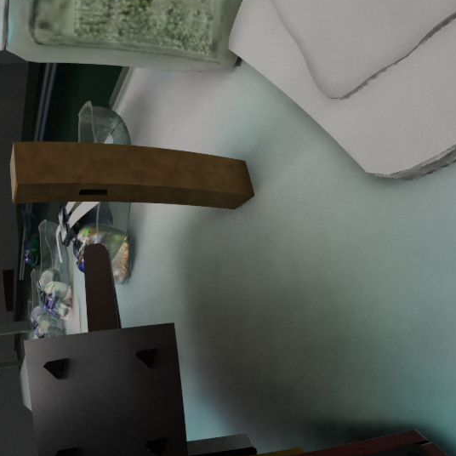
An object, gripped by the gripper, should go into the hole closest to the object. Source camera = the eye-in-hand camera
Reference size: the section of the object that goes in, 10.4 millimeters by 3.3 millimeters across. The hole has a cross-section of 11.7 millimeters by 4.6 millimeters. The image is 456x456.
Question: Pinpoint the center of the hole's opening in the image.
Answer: (94, 192)
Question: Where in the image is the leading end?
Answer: (95, 243)
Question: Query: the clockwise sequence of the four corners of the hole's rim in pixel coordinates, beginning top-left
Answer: (80, 189), (111, 189), (108, 195), (77, 195)
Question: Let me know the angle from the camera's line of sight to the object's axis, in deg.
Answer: 86.8°
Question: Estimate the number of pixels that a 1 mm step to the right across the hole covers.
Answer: 2.7
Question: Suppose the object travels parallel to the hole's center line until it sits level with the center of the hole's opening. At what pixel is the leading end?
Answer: (89, 202)
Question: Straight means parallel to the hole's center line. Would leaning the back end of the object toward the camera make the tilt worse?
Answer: No
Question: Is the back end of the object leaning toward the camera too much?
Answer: No
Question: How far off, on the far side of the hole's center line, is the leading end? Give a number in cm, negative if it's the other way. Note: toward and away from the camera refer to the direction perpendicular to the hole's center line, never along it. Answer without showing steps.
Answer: 0.8
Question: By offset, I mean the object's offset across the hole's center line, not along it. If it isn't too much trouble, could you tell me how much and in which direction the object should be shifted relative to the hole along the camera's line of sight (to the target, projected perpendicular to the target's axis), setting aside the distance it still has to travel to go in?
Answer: 8 mm toward the camera
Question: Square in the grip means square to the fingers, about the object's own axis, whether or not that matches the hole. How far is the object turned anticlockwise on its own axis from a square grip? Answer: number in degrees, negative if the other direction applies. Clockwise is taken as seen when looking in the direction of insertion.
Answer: 12.3
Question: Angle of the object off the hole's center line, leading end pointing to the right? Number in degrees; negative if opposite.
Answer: 1.4
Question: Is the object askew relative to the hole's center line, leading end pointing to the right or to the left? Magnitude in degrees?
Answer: Right, 1.4°
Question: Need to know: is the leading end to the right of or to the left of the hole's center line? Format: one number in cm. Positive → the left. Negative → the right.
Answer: 0.2
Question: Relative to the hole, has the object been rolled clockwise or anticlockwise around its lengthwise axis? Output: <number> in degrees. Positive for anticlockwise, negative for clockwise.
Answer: 31.2
